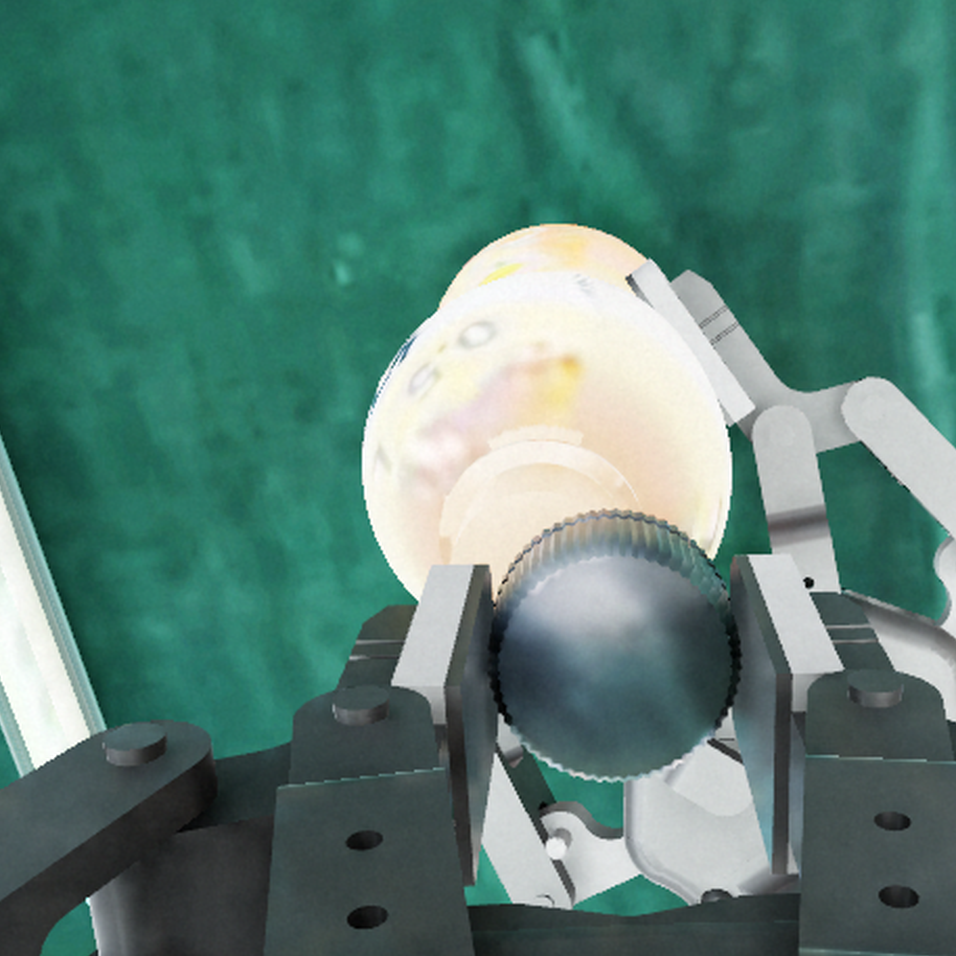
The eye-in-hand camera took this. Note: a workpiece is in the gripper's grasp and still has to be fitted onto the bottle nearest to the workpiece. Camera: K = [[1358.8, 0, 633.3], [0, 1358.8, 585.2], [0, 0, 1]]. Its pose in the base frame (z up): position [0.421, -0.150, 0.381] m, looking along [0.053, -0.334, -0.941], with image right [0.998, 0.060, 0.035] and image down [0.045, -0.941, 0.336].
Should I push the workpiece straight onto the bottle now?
No. Tilt the workpiece's tail end 4° to the far side, pivoting on its leading end. Shift the workpiece 9.6 mm left. Then slide it straight on.
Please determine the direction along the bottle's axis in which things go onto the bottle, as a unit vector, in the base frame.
[0.00, 0.00, -1.00]
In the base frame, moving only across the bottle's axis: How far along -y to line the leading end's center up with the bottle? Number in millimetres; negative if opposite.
0.6
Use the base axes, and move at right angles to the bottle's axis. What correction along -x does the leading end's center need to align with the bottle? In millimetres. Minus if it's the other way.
9.6
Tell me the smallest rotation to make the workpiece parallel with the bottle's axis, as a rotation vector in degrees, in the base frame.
[4, 0, 0]
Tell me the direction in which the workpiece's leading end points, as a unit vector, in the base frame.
[0.00, -0.07, -1.00]
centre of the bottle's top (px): [539, 578]
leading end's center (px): [612, 624]
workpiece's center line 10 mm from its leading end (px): [614, 649]
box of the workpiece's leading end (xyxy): [492, 508, 731, 736]
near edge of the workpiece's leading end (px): [615, 507]
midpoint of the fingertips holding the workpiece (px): [613, 655]
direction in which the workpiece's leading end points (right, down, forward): [-0.04, -0.27, 0.96]
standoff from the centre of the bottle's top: 18.3 mm
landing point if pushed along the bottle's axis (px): [609, 576]
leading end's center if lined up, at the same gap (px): [535, 626]
